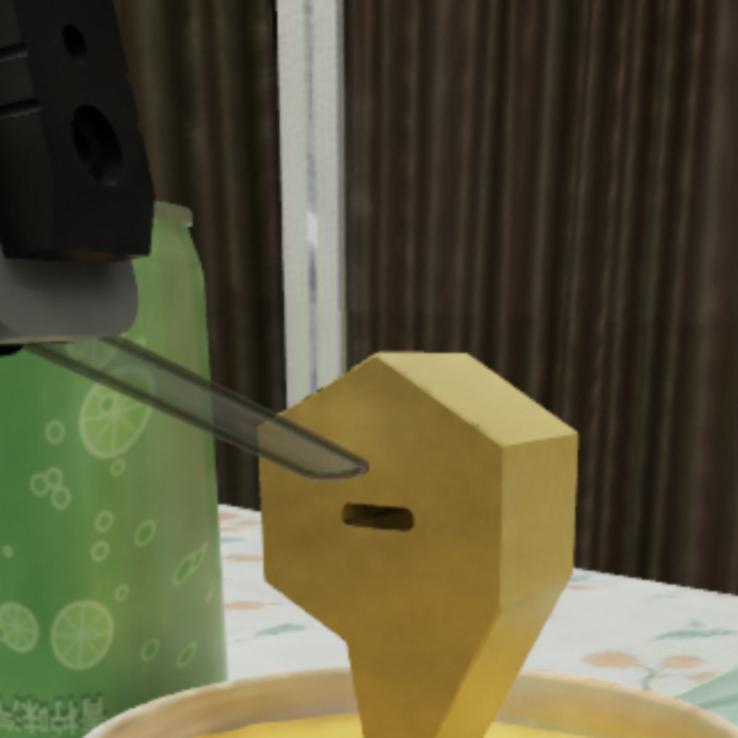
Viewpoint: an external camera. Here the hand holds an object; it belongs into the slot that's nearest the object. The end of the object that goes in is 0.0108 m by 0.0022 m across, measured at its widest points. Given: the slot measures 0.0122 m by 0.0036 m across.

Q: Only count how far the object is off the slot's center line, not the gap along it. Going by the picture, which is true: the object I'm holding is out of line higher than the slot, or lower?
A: higher

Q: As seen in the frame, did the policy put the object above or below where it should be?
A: Above

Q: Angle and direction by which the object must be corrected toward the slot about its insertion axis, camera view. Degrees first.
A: 12.6° clockwise

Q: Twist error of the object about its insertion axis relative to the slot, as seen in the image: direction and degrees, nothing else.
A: counterclockwise 12.6°

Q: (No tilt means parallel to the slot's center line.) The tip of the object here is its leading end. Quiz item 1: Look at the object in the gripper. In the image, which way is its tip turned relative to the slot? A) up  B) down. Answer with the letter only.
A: B

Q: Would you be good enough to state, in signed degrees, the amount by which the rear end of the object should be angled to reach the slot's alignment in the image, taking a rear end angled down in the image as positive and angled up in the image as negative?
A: +17.6°
